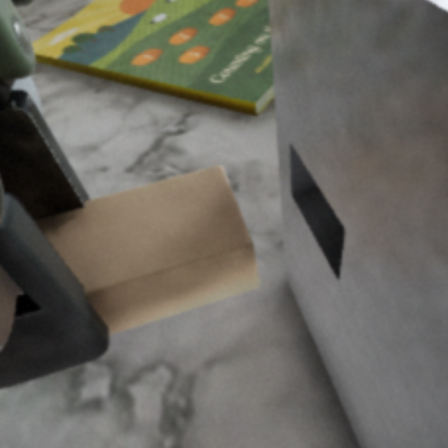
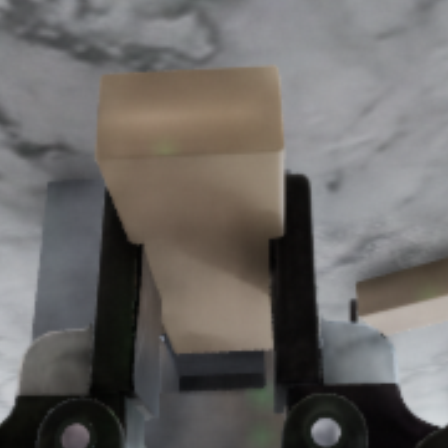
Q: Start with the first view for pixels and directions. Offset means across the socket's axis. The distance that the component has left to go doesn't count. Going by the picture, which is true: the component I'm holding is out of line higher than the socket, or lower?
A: higher
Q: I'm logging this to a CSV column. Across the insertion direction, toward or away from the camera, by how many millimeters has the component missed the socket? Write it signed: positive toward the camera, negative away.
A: -6.4
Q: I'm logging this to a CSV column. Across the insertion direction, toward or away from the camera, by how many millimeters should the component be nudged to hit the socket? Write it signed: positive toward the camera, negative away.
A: 6.4
